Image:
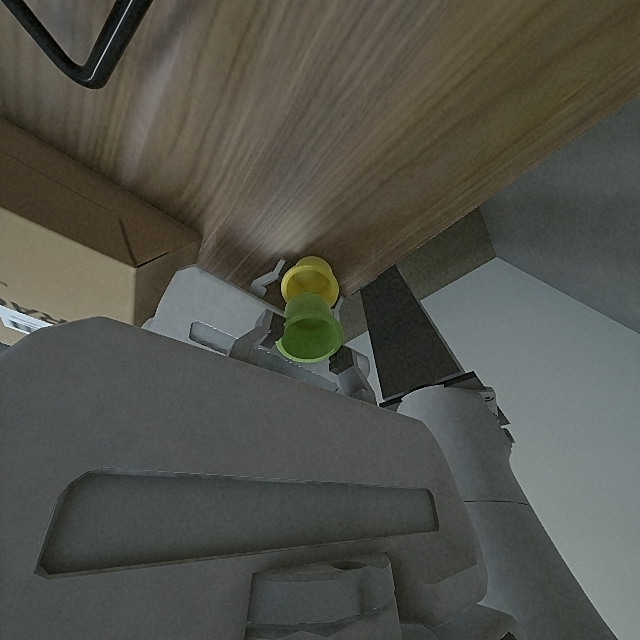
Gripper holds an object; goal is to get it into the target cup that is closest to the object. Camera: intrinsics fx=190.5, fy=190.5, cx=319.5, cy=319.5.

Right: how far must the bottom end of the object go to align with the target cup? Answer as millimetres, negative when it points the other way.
-1.3
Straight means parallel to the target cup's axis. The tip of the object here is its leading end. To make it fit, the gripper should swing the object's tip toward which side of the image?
Right
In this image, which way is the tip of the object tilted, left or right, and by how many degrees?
Left, 9 degrees
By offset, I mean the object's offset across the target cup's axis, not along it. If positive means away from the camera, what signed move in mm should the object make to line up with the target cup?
-7.1 mm
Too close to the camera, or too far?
Too far.
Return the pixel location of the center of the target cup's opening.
x=309, y=292
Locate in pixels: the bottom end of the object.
x=307, y=311
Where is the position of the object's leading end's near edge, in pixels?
x=311, y=291
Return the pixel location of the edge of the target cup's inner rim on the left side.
x=286, y=287
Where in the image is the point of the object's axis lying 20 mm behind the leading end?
x=308, y=325
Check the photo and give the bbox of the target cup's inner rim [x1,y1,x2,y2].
[286, 269, 332, 310]
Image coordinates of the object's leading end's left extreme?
x=284, y=309
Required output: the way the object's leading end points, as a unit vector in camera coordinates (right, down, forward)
[-0.10, -0.61, 0.78]
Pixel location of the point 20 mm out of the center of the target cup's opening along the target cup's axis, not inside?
x=307, y=303
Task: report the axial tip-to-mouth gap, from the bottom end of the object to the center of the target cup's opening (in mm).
21.2
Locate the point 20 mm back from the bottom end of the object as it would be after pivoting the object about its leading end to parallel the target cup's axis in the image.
x=304, y=326
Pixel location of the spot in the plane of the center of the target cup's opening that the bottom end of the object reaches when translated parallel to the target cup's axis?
x=309, y=298
